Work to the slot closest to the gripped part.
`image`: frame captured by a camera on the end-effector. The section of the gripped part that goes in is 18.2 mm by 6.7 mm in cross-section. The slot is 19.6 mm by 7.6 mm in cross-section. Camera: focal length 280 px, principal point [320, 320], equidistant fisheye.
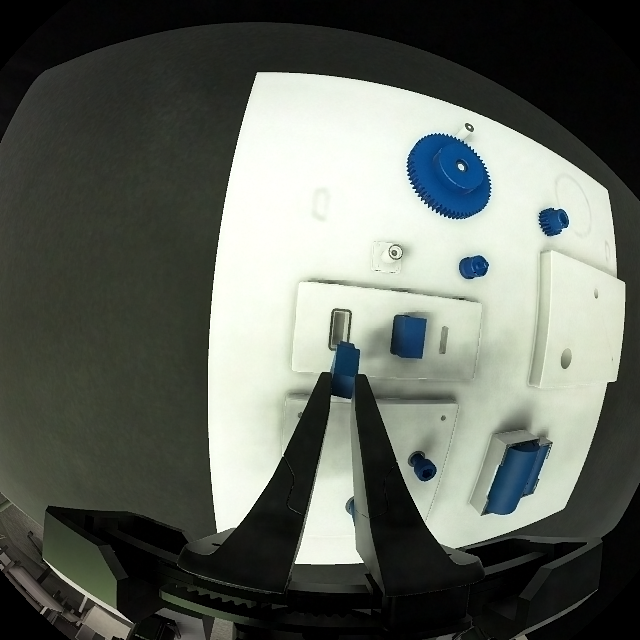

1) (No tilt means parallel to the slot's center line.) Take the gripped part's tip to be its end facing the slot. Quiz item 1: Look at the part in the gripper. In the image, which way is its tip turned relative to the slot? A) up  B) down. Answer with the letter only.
A
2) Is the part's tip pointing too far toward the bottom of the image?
No
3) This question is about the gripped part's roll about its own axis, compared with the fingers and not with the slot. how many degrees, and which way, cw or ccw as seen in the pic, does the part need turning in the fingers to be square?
10° ccw
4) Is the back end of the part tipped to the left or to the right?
left
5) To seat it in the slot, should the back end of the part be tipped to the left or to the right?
right
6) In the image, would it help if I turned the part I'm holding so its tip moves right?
No
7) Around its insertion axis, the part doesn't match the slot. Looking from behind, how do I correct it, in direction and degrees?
Counter-clockwise by 8°
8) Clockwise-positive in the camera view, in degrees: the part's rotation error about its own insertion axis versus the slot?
8°
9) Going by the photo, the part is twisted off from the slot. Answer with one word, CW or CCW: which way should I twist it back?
CCW
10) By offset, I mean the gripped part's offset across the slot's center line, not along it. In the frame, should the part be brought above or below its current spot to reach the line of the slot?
Above
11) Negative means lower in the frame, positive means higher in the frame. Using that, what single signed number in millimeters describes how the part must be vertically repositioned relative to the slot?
+11.8 mm
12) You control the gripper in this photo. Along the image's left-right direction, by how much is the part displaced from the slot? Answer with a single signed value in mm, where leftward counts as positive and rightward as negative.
+2.3 mm
